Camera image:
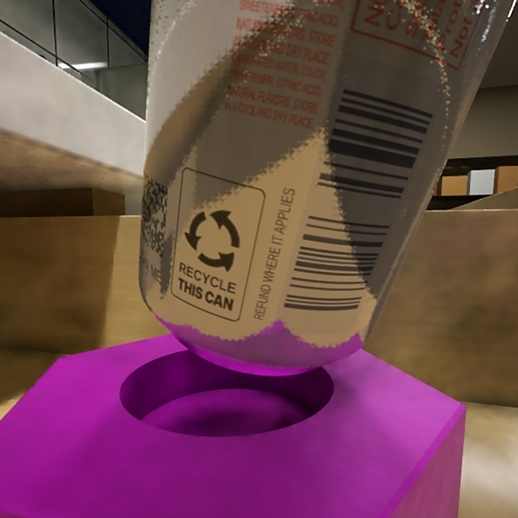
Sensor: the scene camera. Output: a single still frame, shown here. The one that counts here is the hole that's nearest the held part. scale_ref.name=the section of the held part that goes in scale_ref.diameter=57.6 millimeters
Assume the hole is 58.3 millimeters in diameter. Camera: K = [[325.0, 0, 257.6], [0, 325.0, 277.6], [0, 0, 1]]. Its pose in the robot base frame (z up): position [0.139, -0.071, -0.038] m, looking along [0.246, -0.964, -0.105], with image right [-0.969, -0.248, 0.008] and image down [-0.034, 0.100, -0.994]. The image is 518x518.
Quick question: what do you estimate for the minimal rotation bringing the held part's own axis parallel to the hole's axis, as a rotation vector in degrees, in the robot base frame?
[16, 16, 0]
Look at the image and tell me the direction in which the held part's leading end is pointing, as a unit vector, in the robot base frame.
[0.27, -0.27, -0.92]
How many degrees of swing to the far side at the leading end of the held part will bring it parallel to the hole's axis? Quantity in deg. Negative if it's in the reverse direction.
-20
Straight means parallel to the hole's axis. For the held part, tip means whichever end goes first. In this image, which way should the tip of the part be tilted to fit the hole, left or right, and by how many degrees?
Right, 10 degrees
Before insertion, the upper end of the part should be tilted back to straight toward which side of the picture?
Left
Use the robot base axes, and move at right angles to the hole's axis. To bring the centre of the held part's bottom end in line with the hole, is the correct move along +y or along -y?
-y
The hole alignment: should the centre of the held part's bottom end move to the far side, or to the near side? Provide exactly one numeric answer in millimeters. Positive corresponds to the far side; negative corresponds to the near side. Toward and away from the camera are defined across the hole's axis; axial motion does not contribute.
6.0
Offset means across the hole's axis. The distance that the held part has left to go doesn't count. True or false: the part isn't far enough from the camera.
True
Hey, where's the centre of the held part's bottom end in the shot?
(253, 314)
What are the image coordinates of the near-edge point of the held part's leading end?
(249, 377)
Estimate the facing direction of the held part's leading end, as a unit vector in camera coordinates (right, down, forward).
[-0.20, 0.88, 0.42]
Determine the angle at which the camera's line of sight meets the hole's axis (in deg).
67 degrees
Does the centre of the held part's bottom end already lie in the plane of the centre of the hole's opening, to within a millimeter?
No
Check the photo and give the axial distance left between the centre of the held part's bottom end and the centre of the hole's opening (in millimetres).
19.6 mm
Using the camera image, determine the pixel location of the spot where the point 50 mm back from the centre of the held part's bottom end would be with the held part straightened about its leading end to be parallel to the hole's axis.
(254, 115)
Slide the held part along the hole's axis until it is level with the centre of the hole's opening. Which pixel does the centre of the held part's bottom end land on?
(252, 385)
